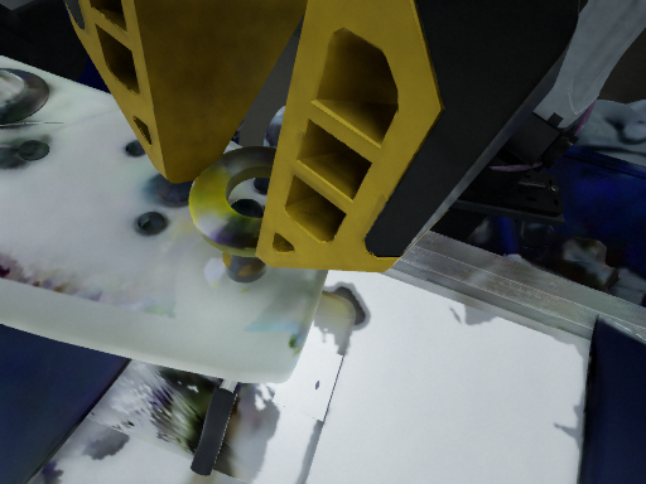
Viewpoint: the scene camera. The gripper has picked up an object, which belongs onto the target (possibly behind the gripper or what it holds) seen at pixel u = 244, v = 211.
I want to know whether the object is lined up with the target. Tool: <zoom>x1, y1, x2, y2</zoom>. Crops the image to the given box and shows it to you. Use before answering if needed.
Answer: <zoom>150, 110, 350, 310</zoom>
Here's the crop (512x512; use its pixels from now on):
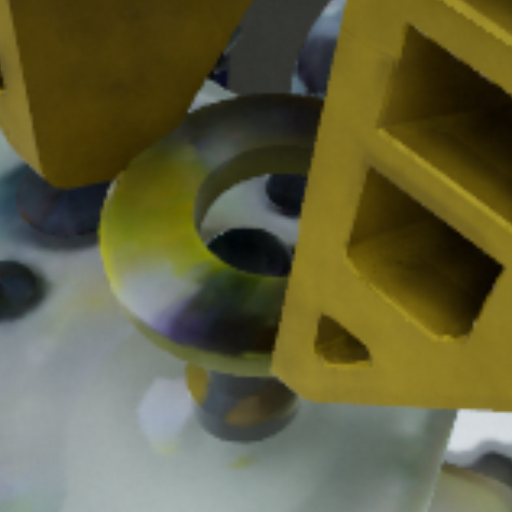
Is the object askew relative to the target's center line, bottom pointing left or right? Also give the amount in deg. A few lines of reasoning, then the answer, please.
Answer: Bottom at (285, 241)
10 mm back along its center line: (284, 182)
If it were straight, that would be at (285, 181)
The difference has a component of 0.9 px left
At about 10.22 px/mm, that's 0.9 / 10.22 = 0.1 mm
Its top leans asin(0.1 / 10) = 1° that way, so its bottom points right
Answer: 1° right
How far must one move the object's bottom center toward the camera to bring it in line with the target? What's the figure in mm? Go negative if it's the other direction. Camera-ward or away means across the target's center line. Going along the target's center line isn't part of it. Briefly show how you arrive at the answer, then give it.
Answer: Bottom at (285, 241), target at (241, 261)
Gap along the axis ≈ 2.3 mm
Pushed straight on, it lands at (285, 253)
Its miss has a component of 6.3 px away from the camera
Scale that way ≈ 7.43 px/mm
Offset = 6.3 / 7.43 = 0.8 mm
Answer: 0.8
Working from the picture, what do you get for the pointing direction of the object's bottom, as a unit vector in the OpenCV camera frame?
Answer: [-0.13, 0.50, 0.86]
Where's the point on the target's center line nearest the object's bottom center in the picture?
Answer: (240, 248)
